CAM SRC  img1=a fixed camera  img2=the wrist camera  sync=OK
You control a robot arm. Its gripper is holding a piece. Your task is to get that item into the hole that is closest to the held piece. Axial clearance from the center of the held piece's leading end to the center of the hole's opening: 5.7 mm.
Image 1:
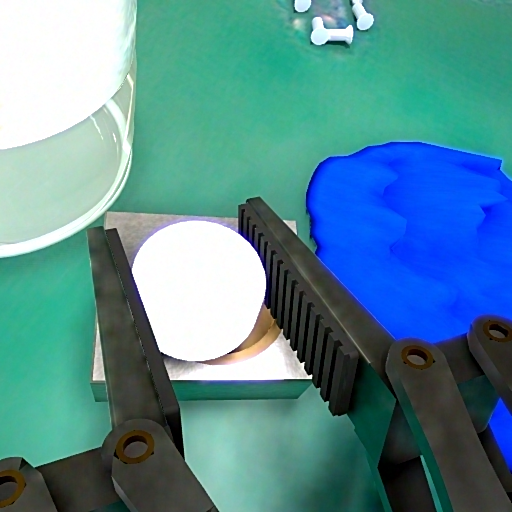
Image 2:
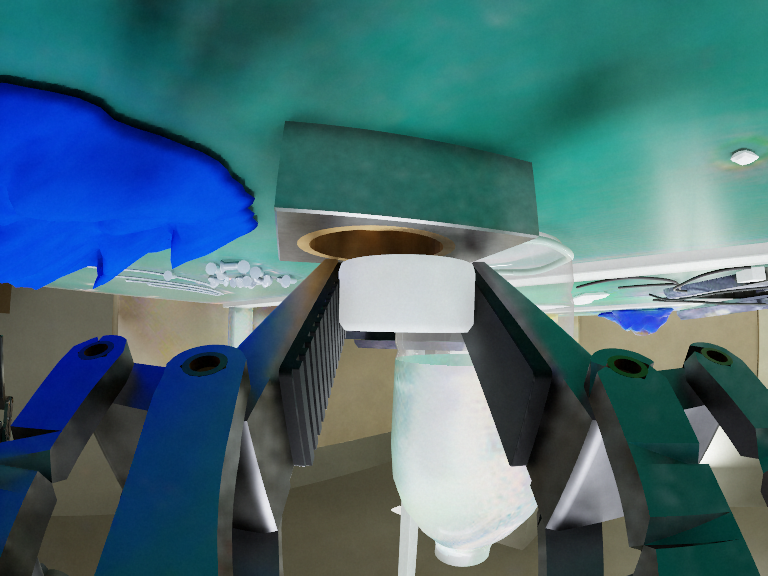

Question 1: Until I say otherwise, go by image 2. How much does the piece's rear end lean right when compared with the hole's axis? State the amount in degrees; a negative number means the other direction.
0
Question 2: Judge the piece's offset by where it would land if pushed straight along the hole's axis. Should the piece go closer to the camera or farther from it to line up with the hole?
Farther
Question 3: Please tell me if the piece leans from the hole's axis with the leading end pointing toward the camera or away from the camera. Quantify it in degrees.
Toward, 1°
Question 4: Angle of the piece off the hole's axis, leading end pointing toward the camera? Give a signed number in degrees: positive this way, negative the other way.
+1
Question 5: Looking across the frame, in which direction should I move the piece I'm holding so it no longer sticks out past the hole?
To the left.
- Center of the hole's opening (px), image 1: (218, 295)
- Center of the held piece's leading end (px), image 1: (195, 301)
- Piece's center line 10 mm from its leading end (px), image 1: (198, 286)
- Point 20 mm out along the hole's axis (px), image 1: (227, 264)
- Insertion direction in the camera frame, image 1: [-0.18, 0.48, 0.86]
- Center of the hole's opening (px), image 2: (376, 248)
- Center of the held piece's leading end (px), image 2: (407, 267)
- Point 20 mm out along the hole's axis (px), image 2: (374, 320)
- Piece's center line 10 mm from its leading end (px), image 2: (406, 304)
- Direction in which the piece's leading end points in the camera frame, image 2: [0.02, -0.99, 0.11]
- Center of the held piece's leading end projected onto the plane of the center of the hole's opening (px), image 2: (407, 246)
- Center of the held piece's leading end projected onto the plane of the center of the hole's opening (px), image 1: (193, 309)
